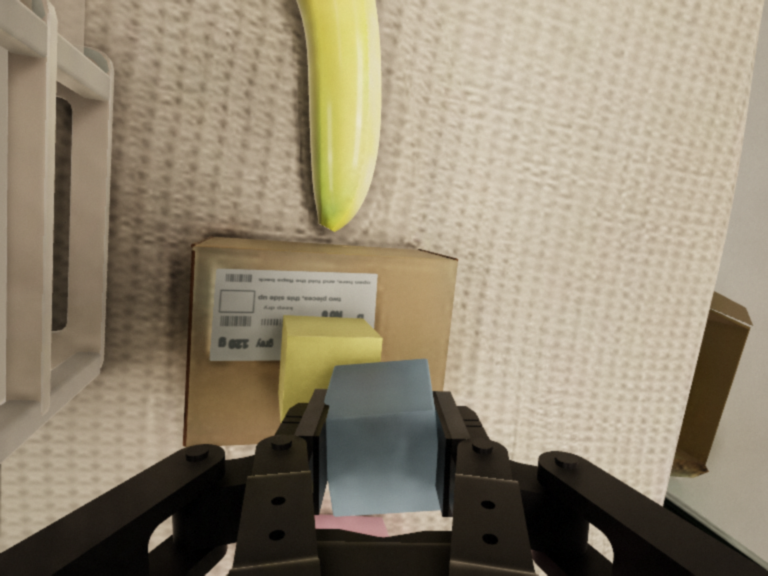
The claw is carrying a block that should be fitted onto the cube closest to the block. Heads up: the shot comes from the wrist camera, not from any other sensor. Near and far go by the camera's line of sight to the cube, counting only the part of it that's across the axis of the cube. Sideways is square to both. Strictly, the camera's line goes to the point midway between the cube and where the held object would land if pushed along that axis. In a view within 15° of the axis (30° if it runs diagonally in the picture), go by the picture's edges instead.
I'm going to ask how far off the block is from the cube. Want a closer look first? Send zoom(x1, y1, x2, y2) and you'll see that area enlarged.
zoom(170, 130, 540, 500)
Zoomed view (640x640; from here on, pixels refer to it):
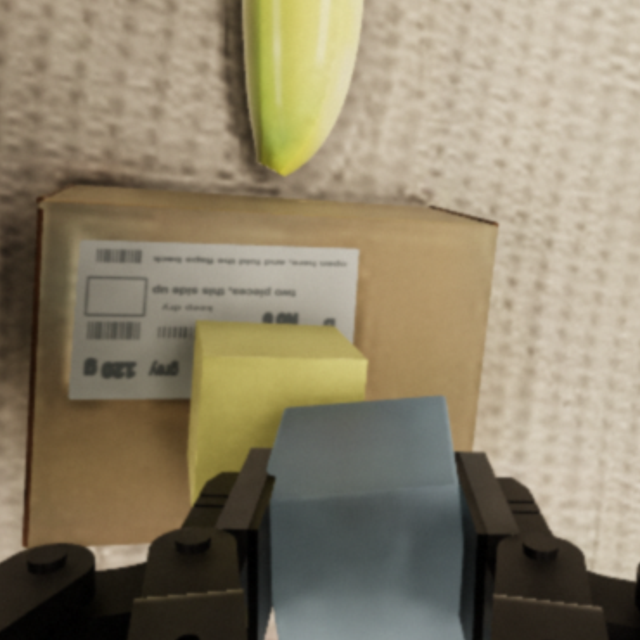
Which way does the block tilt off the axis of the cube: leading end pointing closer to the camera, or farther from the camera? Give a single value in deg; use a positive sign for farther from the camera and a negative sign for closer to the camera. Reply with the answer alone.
-1
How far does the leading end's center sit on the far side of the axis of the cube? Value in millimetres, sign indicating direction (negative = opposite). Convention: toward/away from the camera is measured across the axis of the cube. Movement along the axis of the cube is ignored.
13.9
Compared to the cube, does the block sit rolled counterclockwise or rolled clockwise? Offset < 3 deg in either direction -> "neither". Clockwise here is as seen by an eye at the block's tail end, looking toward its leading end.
Counterclockwise
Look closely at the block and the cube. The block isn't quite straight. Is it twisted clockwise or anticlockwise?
anticlockwise
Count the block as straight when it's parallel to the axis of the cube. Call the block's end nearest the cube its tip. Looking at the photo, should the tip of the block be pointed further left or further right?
It should be pointed further left.
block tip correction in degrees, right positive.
-17
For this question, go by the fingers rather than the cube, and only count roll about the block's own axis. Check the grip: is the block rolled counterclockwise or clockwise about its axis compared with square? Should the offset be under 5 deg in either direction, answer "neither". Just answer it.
Counterclockwise
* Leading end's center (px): (372, 473)
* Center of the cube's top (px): (281, 437)
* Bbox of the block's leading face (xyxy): [283, 393, 456, 548]
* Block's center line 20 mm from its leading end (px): (369, 529)
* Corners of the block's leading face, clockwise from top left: (283, 406), (445, 393), (456, 537), (303, 548)
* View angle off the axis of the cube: 22 deg
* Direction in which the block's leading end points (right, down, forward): [0.03, -0.28, 0.96]
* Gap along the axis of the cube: 6.5 mm
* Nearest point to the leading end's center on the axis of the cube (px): (284, 448)
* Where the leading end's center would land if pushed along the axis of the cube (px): (365, 461)
